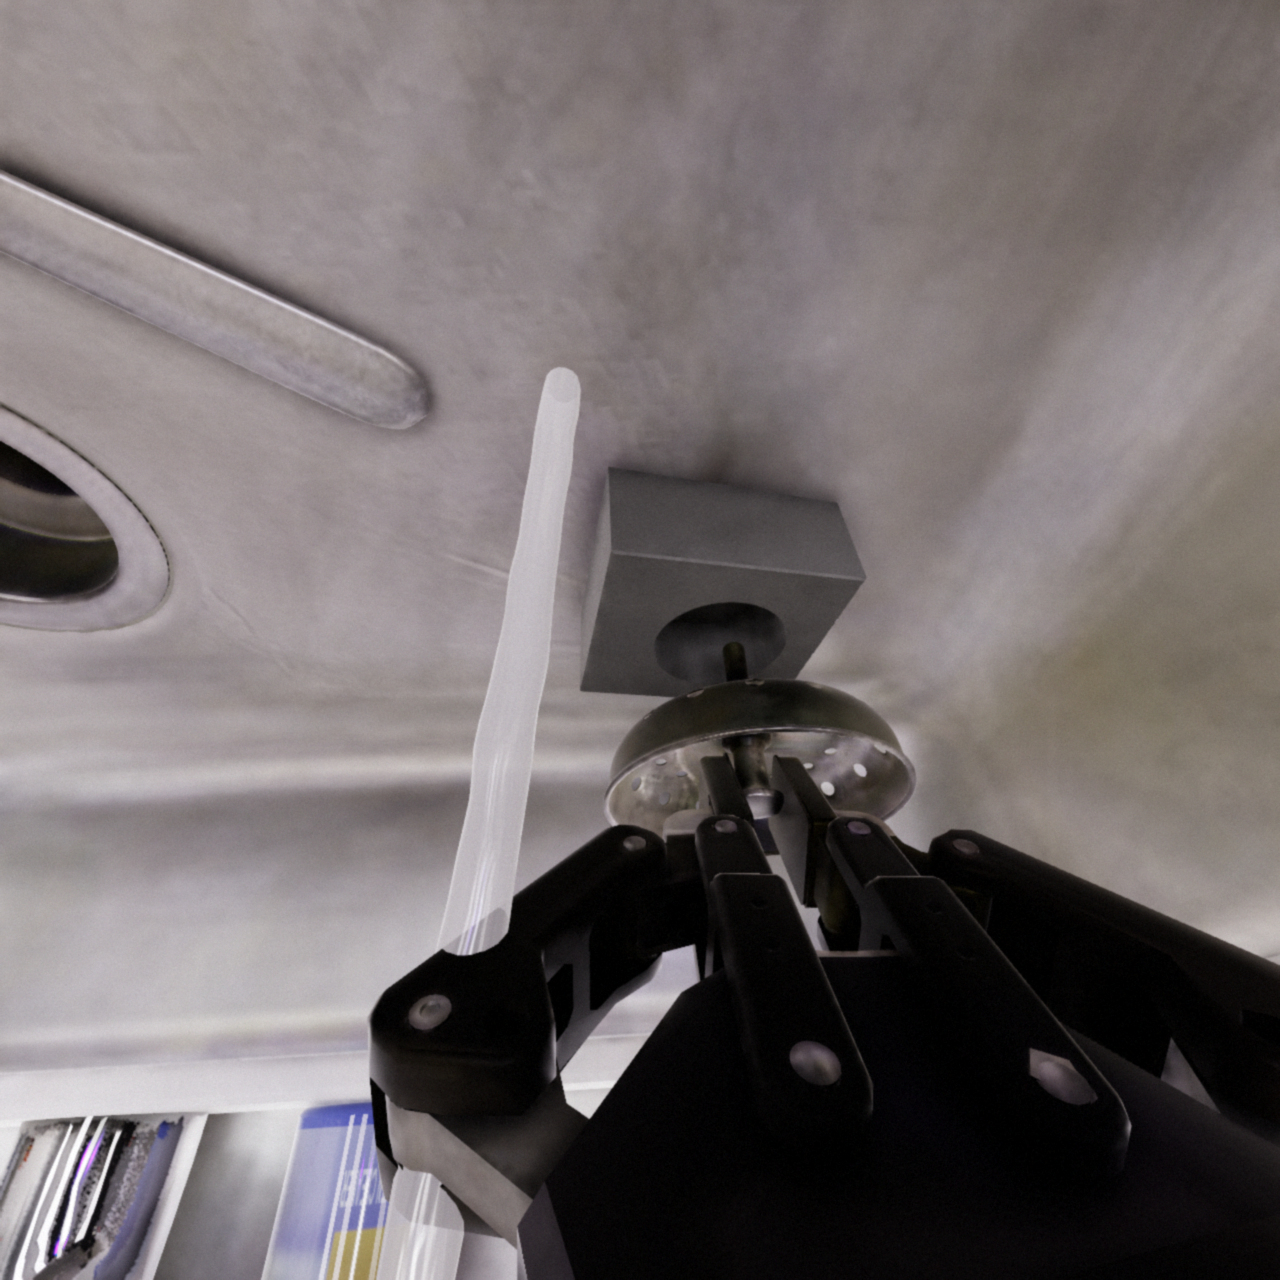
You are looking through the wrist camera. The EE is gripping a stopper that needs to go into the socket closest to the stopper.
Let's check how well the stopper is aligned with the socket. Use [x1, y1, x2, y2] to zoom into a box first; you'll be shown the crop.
[530, 480, 920, 870]
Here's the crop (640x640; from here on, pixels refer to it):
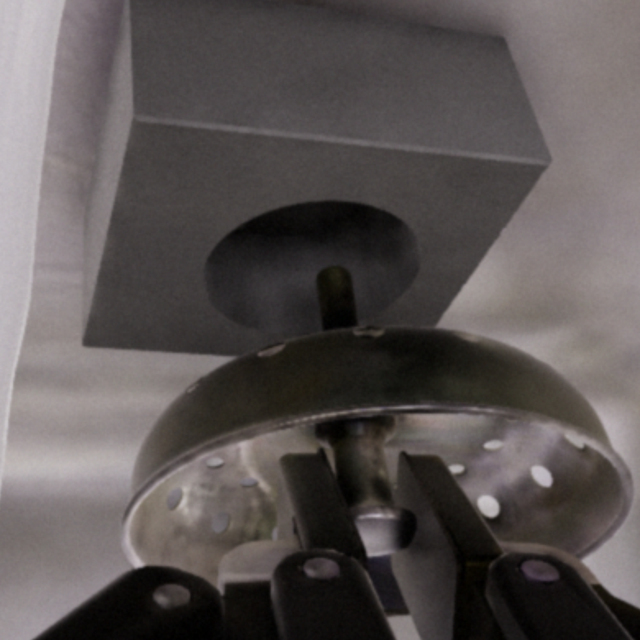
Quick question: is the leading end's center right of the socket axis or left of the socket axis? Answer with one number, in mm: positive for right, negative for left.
4.0
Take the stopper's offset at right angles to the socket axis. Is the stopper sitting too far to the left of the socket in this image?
No
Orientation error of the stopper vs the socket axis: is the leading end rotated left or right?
right
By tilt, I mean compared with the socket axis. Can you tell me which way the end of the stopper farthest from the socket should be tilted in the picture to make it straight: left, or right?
Right
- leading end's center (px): (332, 273)
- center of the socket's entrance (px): (311, 273)
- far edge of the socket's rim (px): (322, 331)
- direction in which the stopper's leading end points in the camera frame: [-0.02, -0.78, 0.62]
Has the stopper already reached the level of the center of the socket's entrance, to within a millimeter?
yes
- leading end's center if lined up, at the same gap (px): (311, 276)
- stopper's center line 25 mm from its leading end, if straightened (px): (354, 387)
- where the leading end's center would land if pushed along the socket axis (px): (332, 270)
